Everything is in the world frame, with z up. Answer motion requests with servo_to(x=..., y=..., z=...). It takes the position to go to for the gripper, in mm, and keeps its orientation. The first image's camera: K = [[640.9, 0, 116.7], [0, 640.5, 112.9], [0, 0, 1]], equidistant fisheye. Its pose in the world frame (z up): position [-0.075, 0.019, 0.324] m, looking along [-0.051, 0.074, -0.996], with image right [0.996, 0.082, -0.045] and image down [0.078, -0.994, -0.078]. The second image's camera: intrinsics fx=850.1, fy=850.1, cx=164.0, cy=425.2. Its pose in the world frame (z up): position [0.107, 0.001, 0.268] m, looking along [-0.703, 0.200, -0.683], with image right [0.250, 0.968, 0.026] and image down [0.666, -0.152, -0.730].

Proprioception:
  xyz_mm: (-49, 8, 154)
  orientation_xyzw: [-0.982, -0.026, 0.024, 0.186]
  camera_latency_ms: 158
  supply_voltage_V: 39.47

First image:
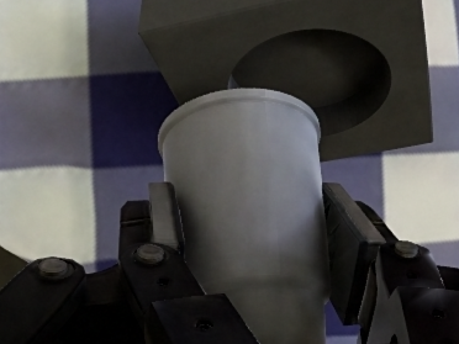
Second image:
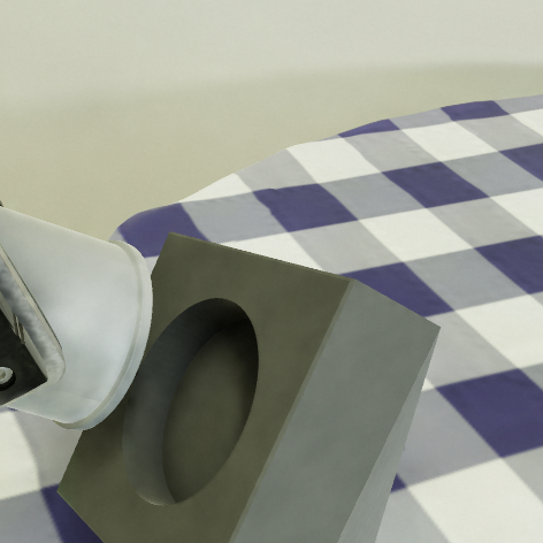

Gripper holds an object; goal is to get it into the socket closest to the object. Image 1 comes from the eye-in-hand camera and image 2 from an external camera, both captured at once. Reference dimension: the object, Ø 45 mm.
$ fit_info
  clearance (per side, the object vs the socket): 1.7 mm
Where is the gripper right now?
(-49, 8, 154)
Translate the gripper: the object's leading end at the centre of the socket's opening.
servo_to(x=-28, y=24, z=149)
